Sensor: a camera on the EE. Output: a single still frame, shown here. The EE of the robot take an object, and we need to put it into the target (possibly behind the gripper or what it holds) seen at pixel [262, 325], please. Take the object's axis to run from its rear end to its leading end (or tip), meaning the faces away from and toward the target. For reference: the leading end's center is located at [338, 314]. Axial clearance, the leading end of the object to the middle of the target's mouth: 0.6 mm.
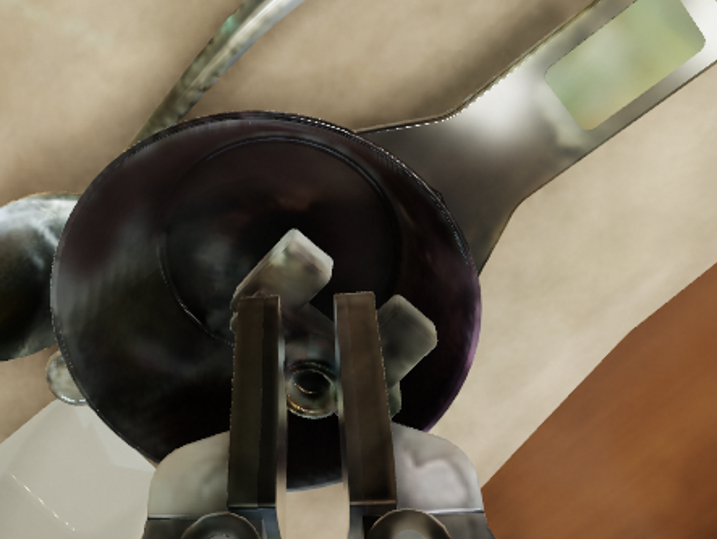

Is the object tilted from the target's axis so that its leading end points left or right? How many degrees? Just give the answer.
right, 1°
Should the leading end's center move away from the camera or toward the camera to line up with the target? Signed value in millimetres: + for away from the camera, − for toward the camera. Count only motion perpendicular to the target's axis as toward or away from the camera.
5.8
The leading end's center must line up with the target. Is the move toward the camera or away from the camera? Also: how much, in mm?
away, 5.8 mm
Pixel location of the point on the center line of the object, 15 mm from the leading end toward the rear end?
[335, 353]
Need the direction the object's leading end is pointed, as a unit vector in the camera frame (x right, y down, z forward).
[0.11, -0.40, 0.91]
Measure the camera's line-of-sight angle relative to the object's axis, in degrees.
29°
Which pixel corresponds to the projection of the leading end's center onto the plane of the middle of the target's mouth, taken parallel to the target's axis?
[338, 313]
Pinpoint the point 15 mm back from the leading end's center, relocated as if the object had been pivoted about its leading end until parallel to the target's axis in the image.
[336, 353]
